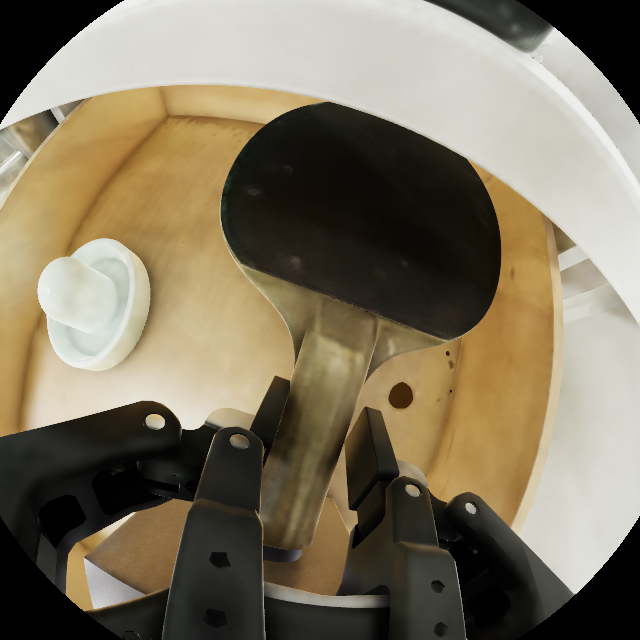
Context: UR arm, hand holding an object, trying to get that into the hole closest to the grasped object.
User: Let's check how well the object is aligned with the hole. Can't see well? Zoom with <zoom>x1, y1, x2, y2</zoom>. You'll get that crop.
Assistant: <zoom>100, 250, 490, 640</zoom>
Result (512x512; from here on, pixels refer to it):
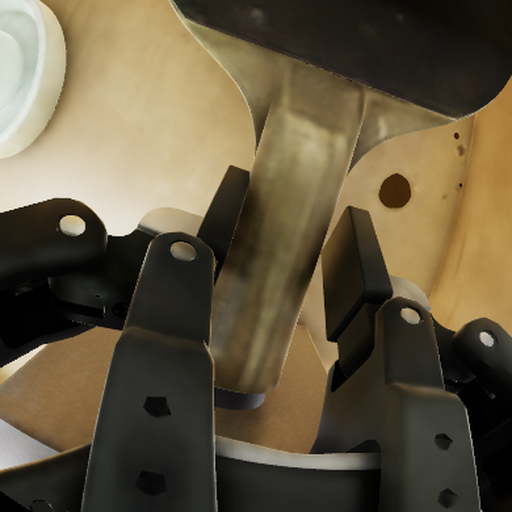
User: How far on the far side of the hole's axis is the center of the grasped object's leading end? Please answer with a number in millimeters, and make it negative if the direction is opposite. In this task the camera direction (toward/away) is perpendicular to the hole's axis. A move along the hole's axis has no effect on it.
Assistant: -2
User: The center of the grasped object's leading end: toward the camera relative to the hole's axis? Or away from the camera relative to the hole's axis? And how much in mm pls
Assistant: Toward, 2 mm
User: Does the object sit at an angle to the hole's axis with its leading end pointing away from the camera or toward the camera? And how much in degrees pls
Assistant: Away, 0.4 degrees
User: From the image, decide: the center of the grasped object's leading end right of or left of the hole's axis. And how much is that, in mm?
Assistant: Right, 3 mm
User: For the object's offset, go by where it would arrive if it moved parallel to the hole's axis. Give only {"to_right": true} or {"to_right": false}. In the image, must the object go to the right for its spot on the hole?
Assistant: {"to_right": false}
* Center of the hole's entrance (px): (213, 380)
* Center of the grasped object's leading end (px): (225, 369)
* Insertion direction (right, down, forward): [-0.28, 0.93, -0.25]
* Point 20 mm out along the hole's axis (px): (227, 335)
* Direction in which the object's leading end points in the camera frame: [-0.32, 0.92, -0.24]
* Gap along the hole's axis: 8 mm
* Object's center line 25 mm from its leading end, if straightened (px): (246, 306)
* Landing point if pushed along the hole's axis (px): (220, 386)
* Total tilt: 2.0 degrees
